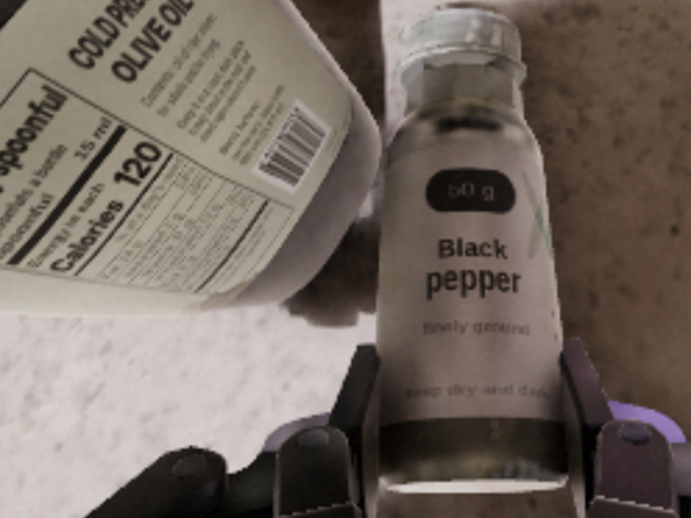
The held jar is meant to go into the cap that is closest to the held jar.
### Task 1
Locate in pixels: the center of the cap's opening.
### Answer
(459, 78)
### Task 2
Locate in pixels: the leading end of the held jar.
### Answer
(462, 97)
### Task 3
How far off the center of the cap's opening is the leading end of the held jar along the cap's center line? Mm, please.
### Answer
8 mm
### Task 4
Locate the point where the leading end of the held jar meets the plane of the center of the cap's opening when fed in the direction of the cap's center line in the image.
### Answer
(461, 75)
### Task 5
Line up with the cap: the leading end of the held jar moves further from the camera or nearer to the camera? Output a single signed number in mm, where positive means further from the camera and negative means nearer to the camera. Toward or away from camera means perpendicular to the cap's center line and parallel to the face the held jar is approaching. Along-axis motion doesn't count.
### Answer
+2
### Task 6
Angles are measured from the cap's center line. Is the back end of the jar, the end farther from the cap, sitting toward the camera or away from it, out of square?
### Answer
Toward the camera
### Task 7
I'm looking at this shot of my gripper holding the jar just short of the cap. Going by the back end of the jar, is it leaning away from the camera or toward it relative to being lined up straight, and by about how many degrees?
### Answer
Toward the camera, 11°
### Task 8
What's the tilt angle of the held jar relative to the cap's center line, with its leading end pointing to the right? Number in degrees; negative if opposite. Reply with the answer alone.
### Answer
+1
